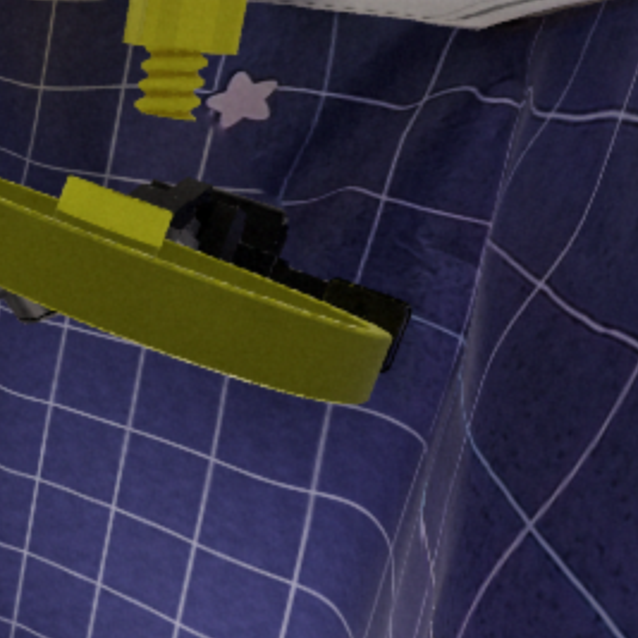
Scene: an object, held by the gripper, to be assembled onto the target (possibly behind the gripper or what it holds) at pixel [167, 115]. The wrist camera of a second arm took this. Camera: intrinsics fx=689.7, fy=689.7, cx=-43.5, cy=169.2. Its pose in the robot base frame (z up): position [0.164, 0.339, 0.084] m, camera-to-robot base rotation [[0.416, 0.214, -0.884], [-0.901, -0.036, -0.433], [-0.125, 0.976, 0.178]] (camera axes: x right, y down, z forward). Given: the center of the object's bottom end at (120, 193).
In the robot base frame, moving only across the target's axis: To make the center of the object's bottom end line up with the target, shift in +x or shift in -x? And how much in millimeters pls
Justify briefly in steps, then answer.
Move right ≈ 11.8 mm, along [0.66, -0.75, 0.00]
Move away from the camera ≈ -7.5 mm, along [-0.75, -0.66, 0.00]
x: 11.8 × 0.66 + -7.5 × -0.75 = 13.4 mm
Answer: +x, 13.4 mm
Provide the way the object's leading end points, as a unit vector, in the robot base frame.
[-0.02, -0.26, -0.97]
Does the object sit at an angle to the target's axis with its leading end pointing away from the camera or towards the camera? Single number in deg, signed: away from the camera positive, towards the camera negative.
11
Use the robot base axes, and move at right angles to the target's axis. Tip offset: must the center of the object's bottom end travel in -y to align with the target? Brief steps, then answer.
Move right ≈ 11.8 mm, along [0.66, -0.75, 0.00]
Move away from the camera ≈ -7.5 mm, along [-0.75, -0.66, 0.00]
y: 11.8 × -0.75 + -7.5 × -0.66 = -3.9 mm
Answer: yes
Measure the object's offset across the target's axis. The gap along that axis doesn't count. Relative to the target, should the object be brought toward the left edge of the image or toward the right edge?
It should be brought toward the right edge.
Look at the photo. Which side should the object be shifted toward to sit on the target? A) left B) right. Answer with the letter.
B
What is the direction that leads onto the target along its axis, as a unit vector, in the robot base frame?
[0.00, 0.00, -1.00]
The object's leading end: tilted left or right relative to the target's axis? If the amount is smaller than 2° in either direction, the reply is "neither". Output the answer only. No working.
right
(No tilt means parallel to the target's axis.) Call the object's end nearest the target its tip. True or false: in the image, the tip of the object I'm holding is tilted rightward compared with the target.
True
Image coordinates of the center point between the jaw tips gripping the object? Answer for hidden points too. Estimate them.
(126, 246)
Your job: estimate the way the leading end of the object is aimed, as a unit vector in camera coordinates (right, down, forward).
[0.34, -0.94, -0.04]
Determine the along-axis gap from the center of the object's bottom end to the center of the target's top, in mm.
32.2 mm
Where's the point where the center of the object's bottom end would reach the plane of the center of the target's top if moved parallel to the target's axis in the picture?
(134, 109)
